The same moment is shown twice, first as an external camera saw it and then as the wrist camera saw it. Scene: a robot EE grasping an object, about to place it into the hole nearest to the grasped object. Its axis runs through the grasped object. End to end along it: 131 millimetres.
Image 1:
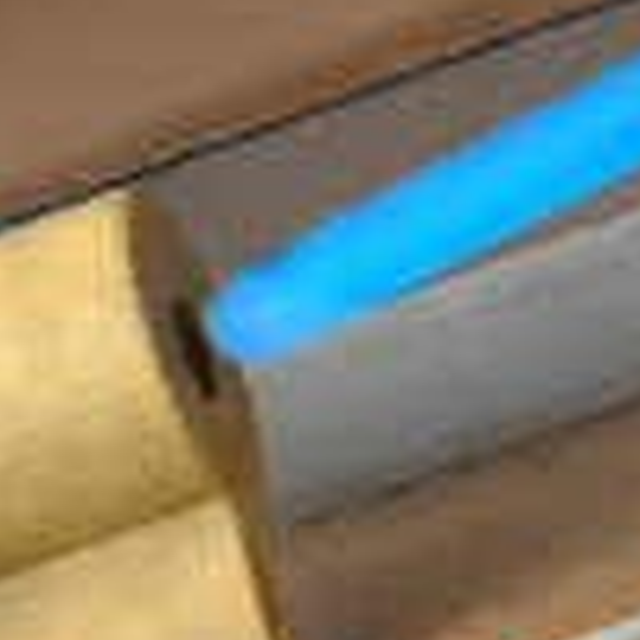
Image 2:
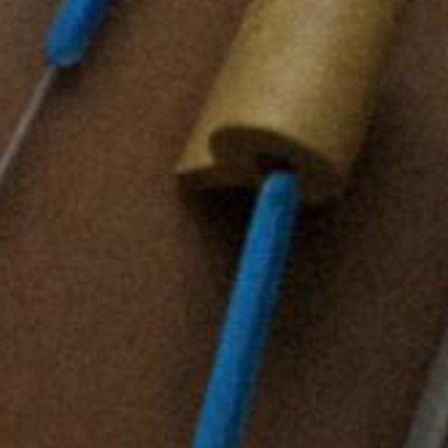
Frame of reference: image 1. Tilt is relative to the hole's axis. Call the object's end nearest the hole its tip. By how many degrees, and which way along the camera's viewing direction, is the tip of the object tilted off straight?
4° toward the camera

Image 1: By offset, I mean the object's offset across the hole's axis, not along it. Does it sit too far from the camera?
Yes.

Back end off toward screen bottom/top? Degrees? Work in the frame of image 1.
Toward screen top, 8°

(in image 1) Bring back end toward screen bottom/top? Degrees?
Toward screen bottom, 8°

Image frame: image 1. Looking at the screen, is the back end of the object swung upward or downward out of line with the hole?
upward
